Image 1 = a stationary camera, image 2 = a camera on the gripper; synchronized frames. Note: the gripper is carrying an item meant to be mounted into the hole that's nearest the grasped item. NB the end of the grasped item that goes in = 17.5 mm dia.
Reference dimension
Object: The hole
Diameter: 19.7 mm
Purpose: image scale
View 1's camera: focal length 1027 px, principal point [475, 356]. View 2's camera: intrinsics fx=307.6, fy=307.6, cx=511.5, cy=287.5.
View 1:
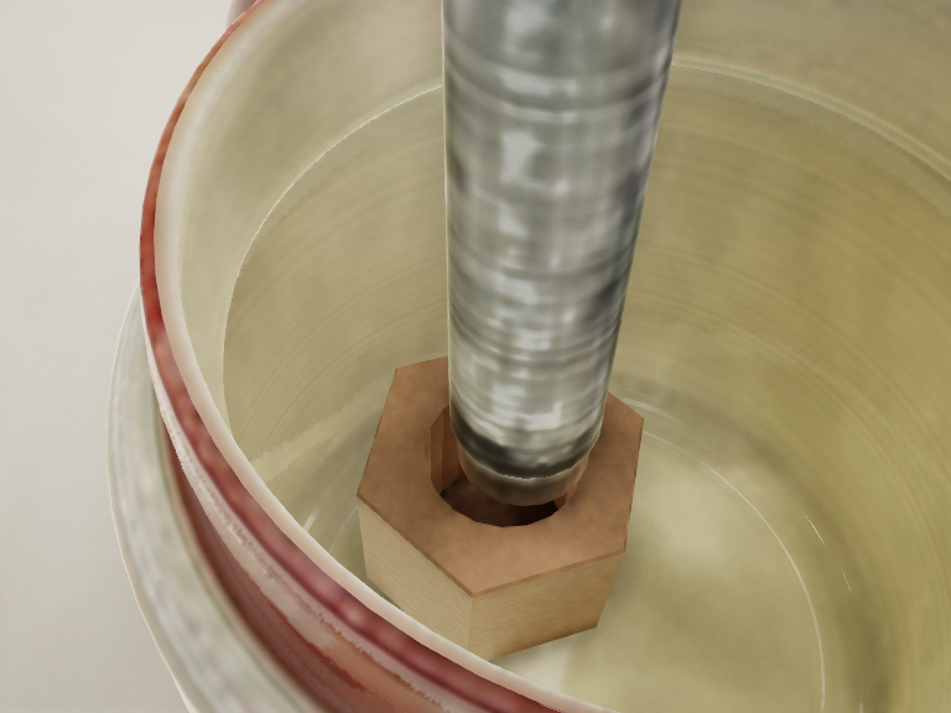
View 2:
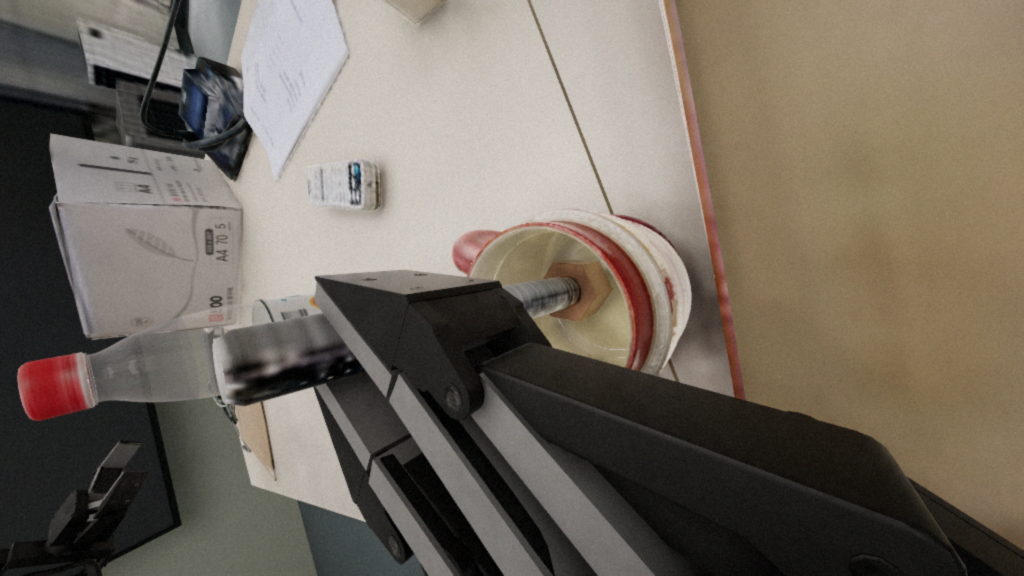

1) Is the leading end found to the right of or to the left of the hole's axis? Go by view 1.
Right
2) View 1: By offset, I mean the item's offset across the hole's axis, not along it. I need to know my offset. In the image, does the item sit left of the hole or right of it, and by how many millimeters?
Right of it, 2.2 mm
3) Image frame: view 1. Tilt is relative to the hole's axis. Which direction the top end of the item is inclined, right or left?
It is inclined to the left.
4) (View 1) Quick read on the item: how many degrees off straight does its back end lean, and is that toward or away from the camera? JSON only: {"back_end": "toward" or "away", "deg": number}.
{"back_end": "away", "deg": 3}
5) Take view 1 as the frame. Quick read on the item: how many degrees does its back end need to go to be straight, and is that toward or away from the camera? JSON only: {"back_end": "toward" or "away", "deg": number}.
{"back_end": "toward", "deg": 3}
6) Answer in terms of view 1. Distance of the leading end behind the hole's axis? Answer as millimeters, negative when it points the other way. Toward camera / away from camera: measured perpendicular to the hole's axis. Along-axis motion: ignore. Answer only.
-0.5
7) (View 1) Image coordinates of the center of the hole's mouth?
[504, 453]
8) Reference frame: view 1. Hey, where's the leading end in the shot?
[522, 455]
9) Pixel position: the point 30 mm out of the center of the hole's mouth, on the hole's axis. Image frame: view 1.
[522, 307]
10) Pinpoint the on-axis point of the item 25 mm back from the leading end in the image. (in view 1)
[533, 328]
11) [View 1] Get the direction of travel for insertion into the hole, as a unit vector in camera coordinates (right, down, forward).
[-0.04, 0.56, 0.83]
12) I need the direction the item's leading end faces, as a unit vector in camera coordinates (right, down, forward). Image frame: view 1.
[-0.01, 0.60, 0.80]
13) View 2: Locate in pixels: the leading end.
[567, 291]
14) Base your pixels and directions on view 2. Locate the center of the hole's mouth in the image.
[565, 291]
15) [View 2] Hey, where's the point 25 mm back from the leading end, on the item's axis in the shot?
[543, 296]
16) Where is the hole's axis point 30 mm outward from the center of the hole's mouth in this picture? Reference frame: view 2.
[537, 300]
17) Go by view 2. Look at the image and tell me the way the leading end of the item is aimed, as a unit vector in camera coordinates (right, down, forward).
[0.64, -0.11, 0.76]
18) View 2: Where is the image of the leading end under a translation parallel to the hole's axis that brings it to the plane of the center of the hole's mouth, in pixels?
[568, 290]
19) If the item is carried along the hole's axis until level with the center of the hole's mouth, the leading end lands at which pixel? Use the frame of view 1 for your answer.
[521, 459]
